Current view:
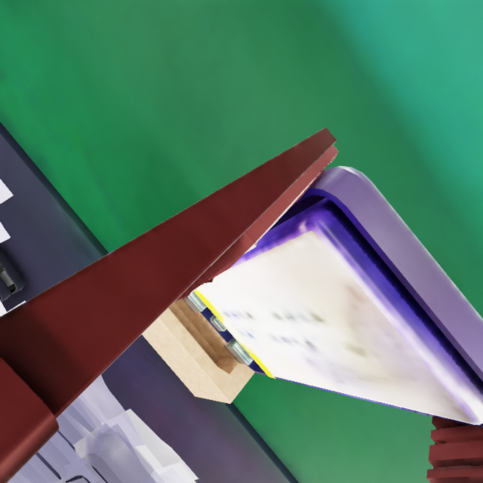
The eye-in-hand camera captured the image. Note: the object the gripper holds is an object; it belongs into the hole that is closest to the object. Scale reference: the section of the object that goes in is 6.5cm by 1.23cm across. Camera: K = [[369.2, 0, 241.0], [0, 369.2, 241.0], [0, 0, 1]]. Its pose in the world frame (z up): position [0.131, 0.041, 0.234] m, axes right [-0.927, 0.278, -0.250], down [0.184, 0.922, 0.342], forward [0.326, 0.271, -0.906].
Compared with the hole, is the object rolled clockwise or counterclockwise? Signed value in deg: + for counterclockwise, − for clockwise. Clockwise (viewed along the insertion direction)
1
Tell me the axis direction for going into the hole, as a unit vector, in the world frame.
[0.78, 0.32, -0.53]
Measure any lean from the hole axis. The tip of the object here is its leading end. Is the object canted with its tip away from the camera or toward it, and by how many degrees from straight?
Tip away from the camera, 10°
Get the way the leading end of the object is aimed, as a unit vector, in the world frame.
[0.67, 0.35, -0.65]
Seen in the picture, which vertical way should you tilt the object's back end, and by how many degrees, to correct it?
Up, 2°
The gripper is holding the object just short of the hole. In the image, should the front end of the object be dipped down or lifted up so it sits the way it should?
down
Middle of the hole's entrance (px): (199, 325)
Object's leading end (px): (217, 321)
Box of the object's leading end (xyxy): [172, 272, 260, 371]
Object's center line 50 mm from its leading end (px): (254, 318)
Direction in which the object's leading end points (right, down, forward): [-0.36, 0.22, 0.91]
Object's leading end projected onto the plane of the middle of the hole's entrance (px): (198, 325)
